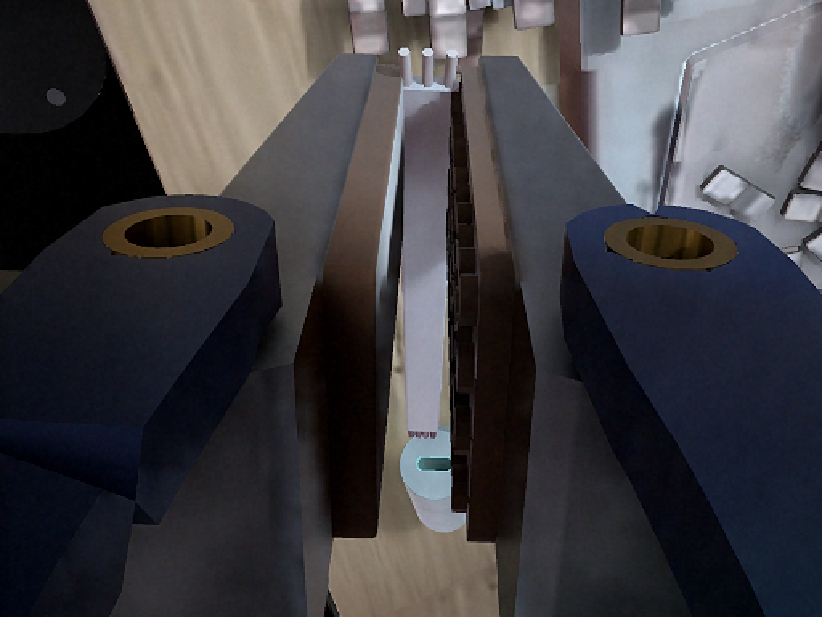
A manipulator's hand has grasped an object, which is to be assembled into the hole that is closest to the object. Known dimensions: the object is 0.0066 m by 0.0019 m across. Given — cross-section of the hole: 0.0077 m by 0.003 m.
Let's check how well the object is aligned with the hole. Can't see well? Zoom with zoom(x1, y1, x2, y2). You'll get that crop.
zoom(340, 340, 510, 510)
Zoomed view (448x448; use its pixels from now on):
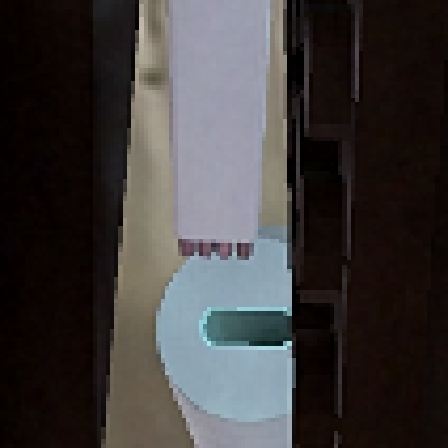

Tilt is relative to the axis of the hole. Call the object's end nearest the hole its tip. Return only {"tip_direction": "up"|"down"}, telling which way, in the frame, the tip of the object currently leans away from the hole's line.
{"tip_direction": "down"}

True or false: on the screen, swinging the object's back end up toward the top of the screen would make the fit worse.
True

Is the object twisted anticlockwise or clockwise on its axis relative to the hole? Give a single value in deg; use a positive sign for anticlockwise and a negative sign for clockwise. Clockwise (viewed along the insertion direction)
0

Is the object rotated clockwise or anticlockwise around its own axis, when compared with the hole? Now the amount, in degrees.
0 degrees

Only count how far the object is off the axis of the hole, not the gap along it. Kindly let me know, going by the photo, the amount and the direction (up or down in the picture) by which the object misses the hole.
Up, 2.3 mm

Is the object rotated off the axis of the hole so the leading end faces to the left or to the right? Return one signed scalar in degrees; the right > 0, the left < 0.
-4

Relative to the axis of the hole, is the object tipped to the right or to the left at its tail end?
right
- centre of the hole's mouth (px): (248, 327)
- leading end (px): (215, 251)
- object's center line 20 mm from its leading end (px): (216, 154)
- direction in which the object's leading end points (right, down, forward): [0.01, 0.47, 0.88]
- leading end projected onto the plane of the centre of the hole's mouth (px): (228, 301)
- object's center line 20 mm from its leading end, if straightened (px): (198, 184)
